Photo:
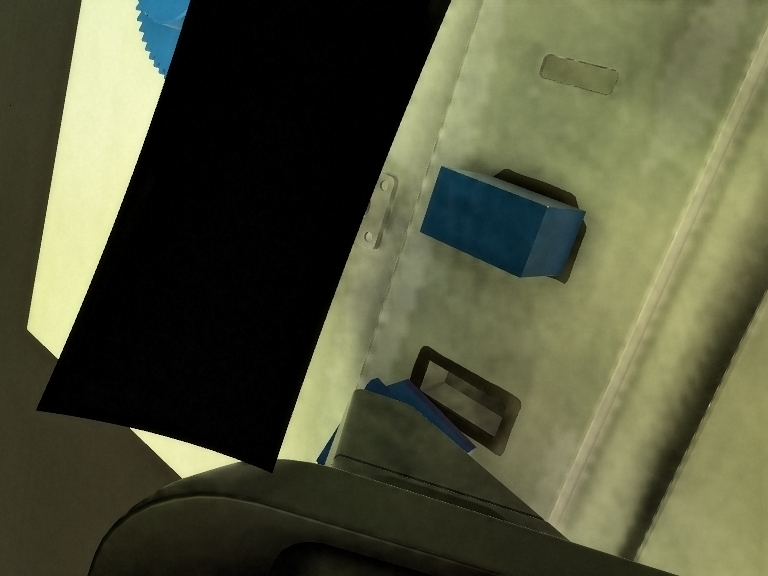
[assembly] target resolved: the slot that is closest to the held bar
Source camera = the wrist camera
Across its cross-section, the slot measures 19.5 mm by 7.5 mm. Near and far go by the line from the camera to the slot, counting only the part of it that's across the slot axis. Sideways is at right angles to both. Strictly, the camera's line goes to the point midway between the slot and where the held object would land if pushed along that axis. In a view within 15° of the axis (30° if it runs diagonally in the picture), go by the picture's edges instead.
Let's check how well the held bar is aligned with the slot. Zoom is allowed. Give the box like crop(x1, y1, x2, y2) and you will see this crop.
crop(360, 330, 550, 520)
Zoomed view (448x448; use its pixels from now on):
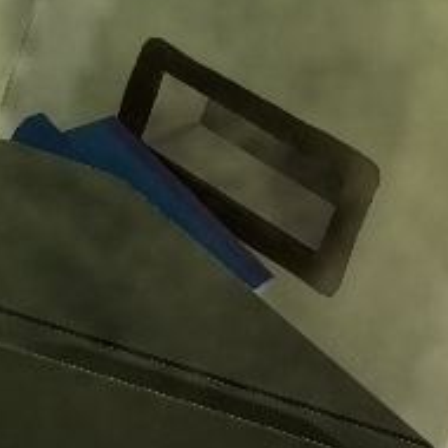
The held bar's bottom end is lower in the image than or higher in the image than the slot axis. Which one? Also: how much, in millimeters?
3 mm lower
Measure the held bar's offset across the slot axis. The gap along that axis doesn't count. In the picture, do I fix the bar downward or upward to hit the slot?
Fix it upward in the picture.
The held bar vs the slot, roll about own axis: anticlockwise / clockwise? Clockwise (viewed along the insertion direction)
clockwise
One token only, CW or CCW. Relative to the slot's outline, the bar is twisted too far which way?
CW
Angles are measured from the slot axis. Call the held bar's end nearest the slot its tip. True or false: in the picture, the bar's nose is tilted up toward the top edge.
True
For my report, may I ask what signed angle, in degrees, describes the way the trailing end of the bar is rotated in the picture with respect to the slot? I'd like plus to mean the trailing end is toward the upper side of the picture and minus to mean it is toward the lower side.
-3°
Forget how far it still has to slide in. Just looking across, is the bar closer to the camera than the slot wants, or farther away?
farther away
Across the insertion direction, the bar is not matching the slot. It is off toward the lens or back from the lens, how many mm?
Back from the lens, 2 mm.
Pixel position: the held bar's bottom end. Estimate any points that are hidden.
(171, 221)
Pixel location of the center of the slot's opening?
(235, 160)
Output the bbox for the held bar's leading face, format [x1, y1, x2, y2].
[74, 113, 275, 333]
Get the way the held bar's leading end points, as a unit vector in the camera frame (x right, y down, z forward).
[0.58, -0.08, 0.81]
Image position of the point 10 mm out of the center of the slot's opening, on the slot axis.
(171, 182)
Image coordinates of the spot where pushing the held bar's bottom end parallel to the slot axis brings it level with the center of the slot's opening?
(226, 200)
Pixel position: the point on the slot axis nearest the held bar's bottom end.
(181, 178)
